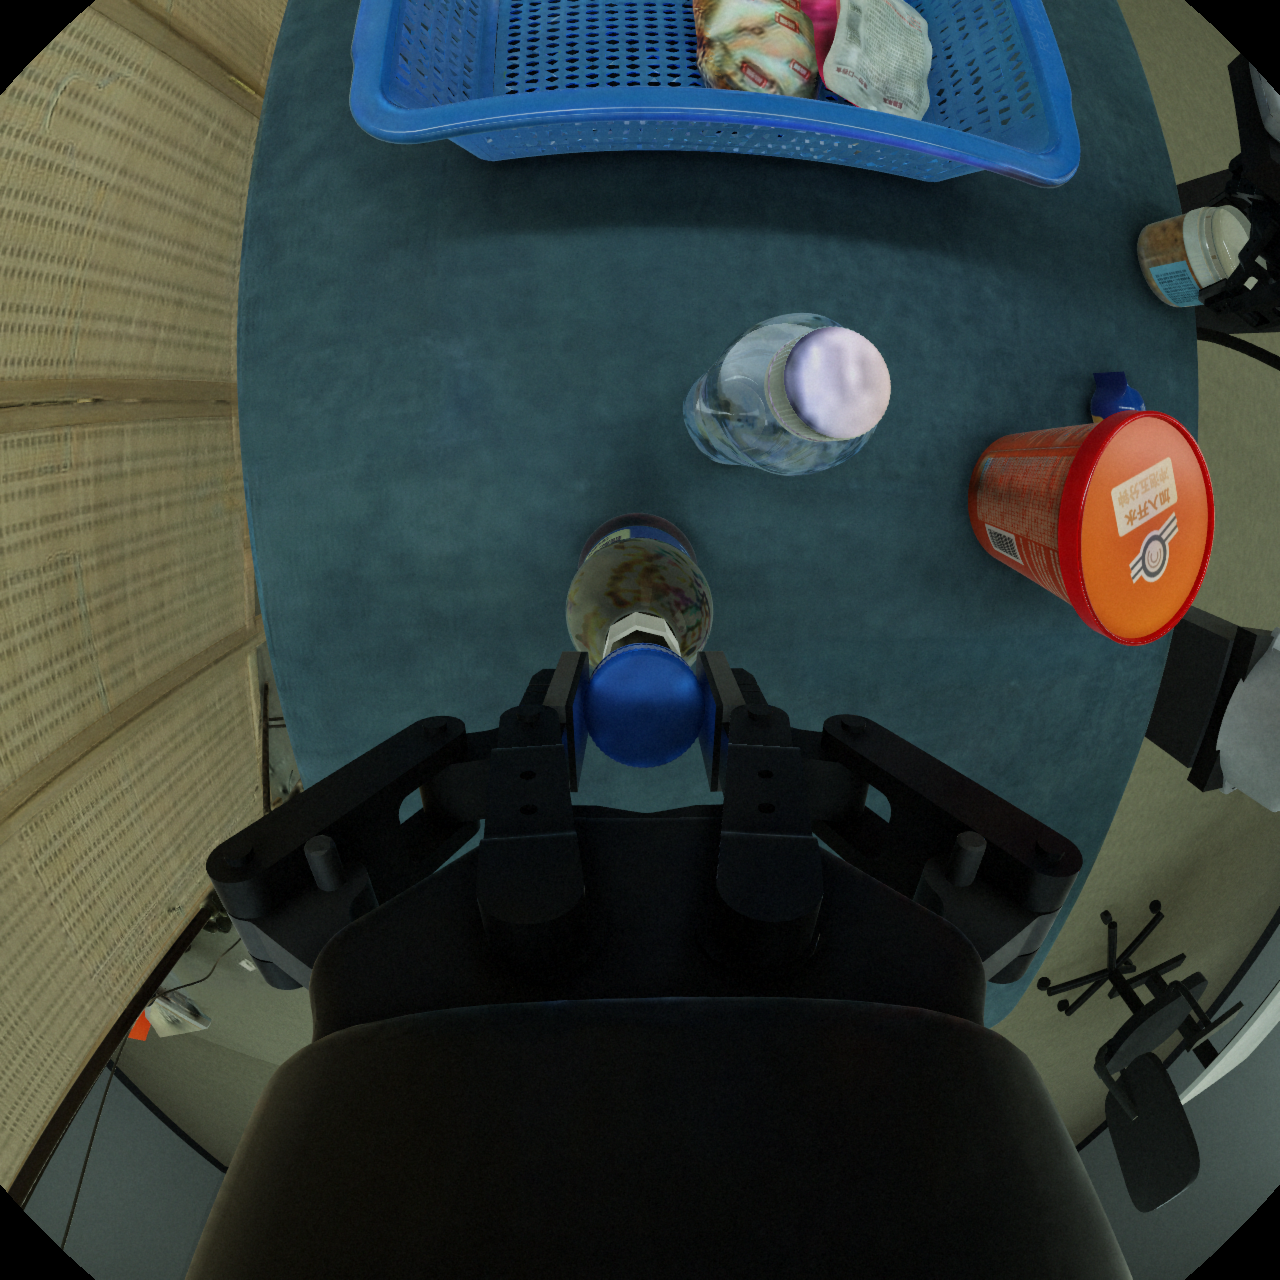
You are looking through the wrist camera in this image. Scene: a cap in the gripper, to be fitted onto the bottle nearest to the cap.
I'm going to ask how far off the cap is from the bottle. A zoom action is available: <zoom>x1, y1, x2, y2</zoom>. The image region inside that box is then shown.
<zoom>560, 570, 790, 800</zoom>
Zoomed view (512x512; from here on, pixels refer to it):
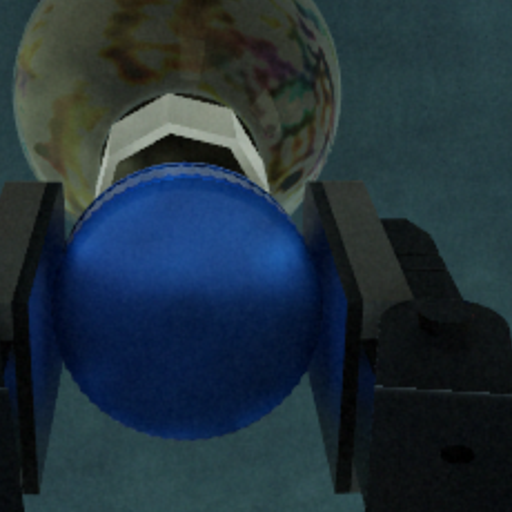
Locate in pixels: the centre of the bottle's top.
x=180, y=208
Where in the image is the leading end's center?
x=184, y=288
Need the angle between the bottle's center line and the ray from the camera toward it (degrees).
21
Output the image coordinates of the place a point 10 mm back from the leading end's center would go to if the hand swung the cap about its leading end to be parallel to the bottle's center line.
x=185, y=324
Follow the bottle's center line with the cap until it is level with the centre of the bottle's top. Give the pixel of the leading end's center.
x=181, y=207
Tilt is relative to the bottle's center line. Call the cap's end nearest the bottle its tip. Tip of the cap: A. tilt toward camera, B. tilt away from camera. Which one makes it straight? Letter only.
A
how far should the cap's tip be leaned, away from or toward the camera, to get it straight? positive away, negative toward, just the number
-16°
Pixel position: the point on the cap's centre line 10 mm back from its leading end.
x=186, y=300
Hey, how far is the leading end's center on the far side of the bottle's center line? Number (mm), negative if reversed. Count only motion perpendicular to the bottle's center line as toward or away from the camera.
-0.1
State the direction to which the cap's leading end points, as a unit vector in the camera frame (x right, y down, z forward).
[-0.02, -0.04, 1.00]
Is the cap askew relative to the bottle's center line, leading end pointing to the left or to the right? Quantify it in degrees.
1° left
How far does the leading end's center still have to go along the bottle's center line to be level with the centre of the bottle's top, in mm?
27.3 mm
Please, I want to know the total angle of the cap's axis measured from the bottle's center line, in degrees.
17
